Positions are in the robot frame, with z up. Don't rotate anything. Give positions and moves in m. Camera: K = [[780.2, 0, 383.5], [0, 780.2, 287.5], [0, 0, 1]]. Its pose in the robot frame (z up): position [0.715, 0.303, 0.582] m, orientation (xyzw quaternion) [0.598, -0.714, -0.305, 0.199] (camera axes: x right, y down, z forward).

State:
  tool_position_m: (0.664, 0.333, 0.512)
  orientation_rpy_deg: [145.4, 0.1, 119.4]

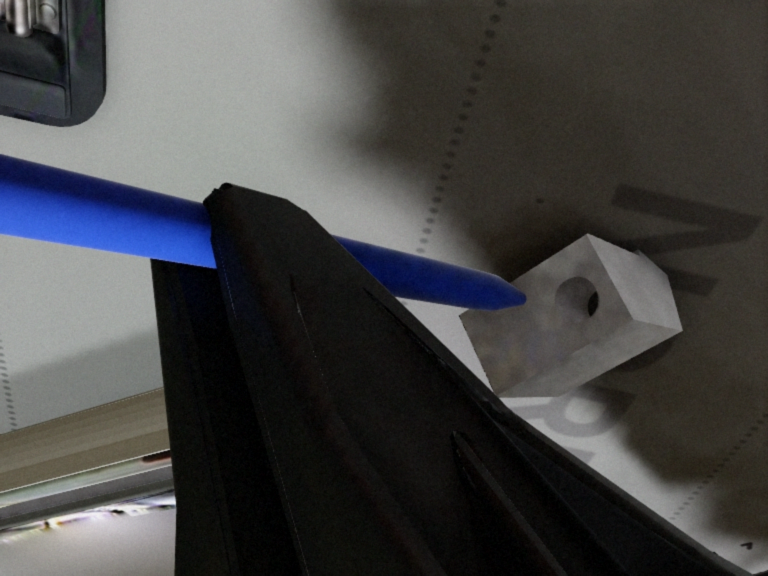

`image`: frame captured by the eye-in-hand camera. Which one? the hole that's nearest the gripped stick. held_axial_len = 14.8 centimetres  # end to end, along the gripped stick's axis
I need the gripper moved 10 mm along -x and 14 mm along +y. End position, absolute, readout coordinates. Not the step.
(0.654, 0.347, 0.512)
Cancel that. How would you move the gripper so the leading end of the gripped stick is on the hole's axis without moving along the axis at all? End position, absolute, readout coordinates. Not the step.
(0.666, 0.326, 0.514)
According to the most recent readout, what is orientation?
[145.4, 0.1, 119.4]
